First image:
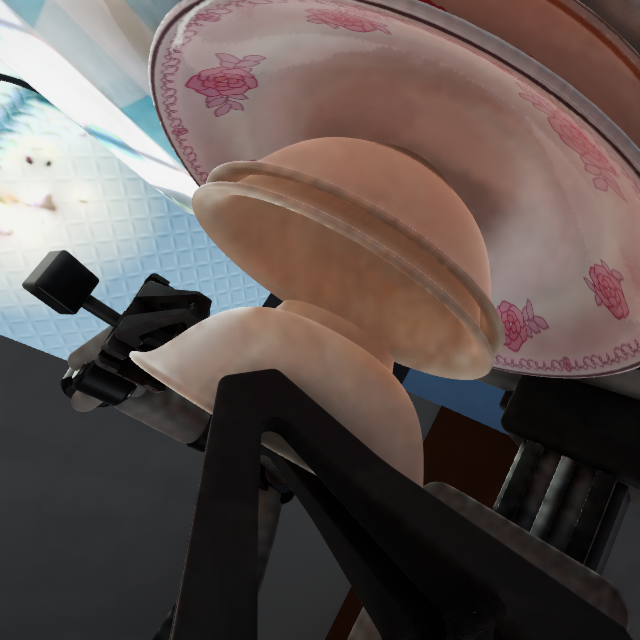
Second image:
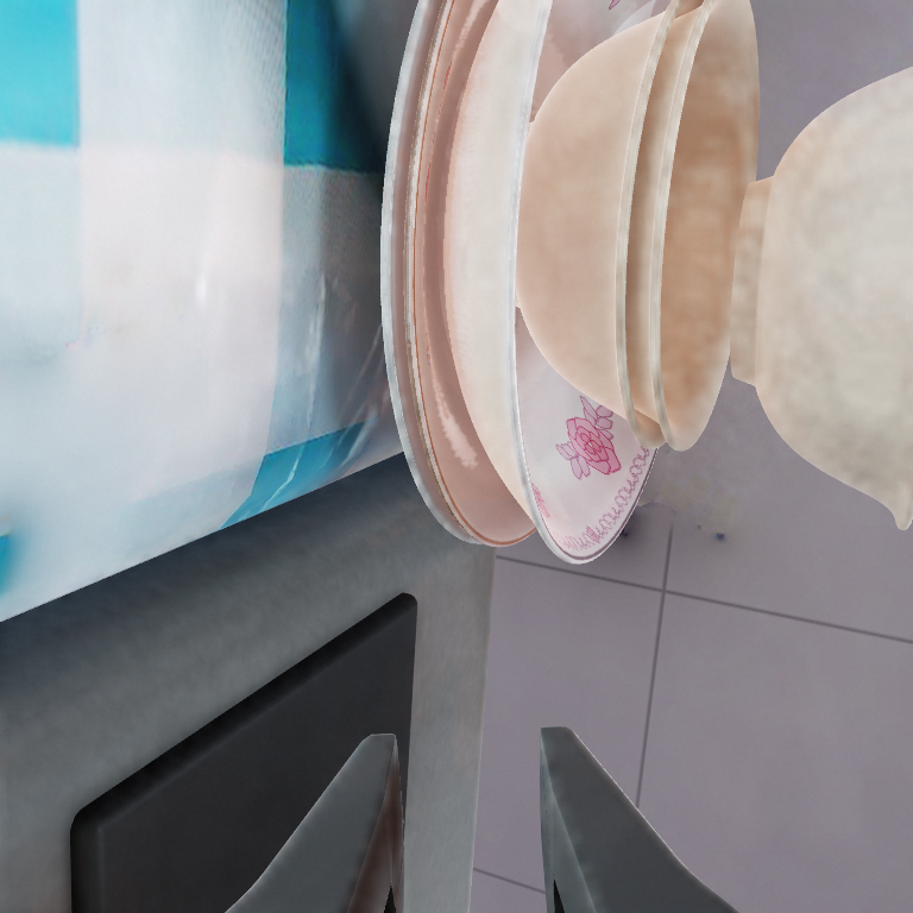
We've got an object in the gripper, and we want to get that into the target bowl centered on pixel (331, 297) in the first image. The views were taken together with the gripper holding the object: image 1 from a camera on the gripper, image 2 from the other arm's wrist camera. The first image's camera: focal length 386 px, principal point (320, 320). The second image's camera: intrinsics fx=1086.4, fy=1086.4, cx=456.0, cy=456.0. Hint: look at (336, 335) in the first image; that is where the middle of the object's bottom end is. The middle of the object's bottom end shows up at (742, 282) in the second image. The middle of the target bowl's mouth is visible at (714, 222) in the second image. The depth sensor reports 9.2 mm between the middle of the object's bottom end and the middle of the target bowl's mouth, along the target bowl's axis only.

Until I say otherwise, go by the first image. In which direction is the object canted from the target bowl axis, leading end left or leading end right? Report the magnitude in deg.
Left, 1°
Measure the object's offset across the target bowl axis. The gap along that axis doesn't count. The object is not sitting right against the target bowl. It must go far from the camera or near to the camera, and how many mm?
Near to the camera, by 11.3 mm.
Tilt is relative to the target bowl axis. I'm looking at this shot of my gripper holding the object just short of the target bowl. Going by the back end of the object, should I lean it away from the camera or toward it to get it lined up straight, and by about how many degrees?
Away from the camera, 4°
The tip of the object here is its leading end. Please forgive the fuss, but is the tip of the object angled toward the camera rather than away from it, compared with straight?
No
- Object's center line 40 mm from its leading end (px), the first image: (284, 429)
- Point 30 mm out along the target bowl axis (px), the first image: (289, 369)
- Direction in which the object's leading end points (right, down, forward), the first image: [0.48, -0.84, 0.26]
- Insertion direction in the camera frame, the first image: [0.50, -0.85, 0.18]
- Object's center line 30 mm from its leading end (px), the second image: (870, 287)
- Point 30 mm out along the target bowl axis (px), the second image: (838, 230)
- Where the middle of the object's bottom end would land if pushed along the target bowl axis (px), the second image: (706, 278)
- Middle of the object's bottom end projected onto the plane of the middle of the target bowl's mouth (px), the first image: (347, 314)
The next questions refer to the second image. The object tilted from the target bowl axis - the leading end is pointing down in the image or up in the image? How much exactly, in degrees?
Down, 3°
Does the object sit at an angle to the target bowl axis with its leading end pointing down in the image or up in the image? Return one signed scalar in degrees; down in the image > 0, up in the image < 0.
3
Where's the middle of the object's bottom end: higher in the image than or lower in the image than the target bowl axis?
Lower
